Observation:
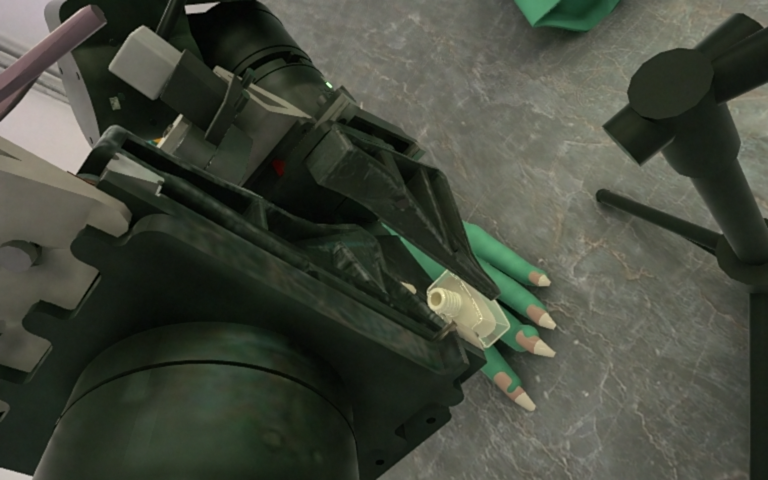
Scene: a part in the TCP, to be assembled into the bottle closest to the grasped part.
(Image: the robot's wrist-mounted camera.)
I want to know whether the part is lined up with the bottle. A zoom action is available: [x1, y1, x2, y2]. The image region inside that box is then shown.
[360, 250, 460, 350]
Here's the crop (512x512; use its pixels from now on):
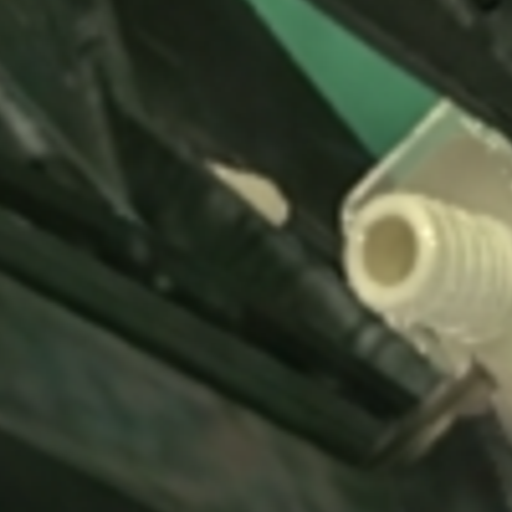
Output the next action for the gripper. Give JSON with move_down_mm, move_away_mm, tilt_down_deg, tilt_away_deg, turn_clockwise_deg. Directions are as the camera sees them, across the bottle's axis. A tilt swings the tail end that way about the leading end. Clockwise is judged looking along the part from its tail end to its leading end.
{"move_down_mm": -0.1, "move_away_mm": 0.3, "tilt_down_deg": 0, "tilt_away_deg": -2, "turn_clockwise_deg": 0}
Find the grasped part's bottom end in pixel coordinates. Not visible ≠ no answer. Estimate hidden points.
(278, 211)
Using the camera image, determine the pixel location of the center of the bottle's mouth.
(388, 250)
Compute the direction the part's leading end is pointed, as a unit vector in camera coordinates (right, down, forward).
[0.67, 0.30, 0.68]
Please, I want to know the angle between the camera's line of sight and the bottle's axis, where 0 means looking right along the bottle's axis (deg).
38 degrees
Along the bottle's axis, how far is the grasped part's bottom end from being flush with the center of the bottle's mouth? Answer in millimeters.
17.3 mm
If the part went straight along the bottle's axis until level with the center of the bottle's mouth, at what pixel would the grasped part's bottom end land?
(389, 252)
